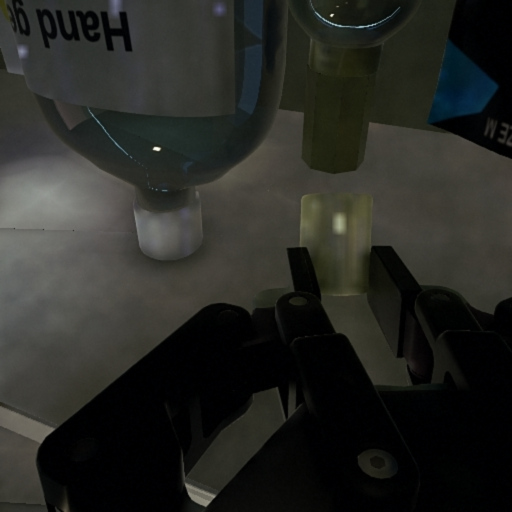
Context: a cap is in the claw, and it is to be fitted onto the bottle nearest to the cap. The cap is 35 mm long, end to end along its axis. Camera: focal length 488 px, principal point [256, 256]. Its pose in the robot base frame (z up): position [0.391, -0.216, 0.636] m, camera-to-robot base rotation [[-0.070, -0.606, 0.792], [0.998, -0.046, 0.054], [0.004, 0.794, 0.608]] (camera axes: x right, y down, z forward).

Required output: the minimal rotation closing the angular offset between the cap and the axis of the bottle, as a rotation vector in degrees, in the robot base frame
[-3, 35, 0]

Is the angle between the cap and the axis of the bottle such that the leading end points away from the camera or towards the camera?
away

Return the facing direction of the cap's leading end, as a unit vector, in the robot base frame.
[0.57, 0.05, -0.82]

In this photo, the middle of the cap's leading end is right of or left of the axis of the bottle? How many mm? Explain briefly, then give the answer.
Leading end at [336, 195], bottle at [332, 159]
Gap along the axis ≈ 13.6 mm
Pushed straight on, it lands at [340, 159]
Its miss has a component of 8.2 px right
Scale that way ≈ 2.99 px/mm
Offset = 8.2 / 2.99 = 2.7 mm
=> right, 2.7 mm

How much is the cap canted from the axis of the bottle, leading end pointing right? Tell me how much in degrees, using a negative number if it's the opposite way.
-5

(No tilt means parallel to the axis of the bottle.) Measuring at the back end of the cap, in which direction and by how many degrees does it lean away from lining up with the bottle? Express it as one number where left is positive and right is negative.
-5°

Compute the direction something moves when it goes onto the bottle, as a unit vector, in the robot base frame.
[0.00, 0.00, -1.00]

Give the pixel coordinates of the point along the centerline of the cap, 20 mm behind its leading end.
[335, 251]

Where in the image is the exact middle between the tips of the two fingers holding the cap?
[336, 272]

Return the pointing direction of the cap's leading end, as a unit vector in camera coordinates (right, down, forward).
[0.01, -1.00, -0.05]
